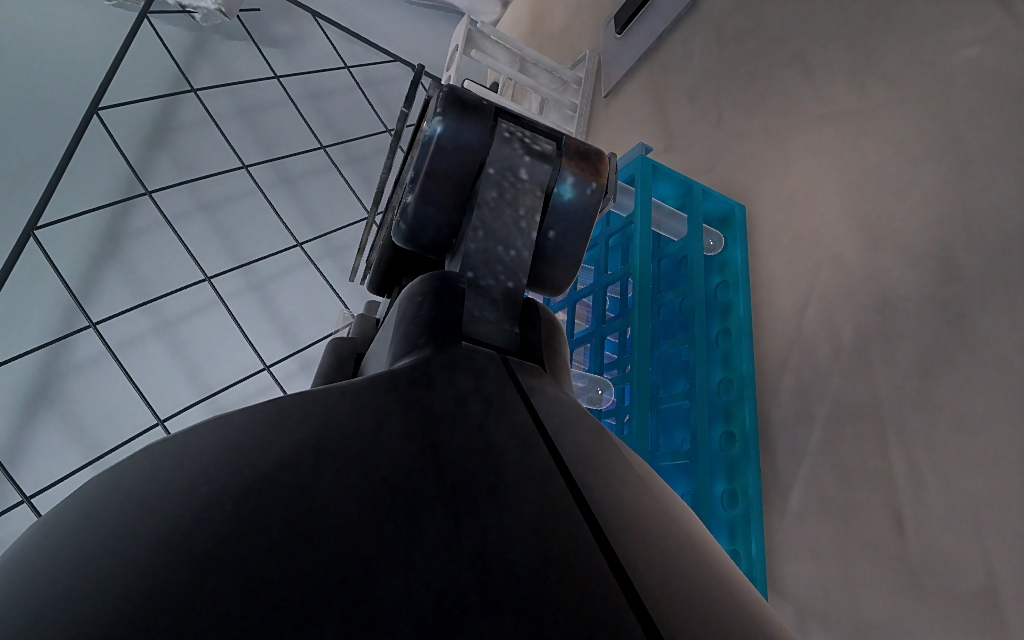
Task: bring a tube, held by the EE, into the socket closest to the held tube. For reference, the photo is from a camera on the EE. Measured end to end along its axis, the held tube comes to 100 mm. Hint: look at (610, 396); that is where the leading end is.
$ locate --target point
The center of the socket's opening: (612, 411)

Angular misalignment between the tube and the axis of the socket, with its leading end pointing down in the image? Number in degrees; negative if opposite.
-1
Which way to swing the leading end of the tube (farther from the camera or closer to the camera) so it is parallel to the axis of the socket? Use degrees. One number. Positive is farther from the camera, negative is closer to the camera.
1
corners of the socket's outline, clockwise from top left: (598, 390), (629, 381), (628, 434), (595, 440)
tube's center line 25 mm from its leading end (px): (552, 381)
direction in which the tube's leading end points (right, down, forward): [0.87, 0.26, 0.42]
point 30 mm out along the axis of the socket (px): (543, 394)
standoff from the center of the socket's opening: 2.4 mm
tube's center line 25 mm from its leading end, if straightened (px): (553, 380)
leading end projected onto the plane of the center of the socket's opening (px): (615, 397)
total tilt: 1 deg
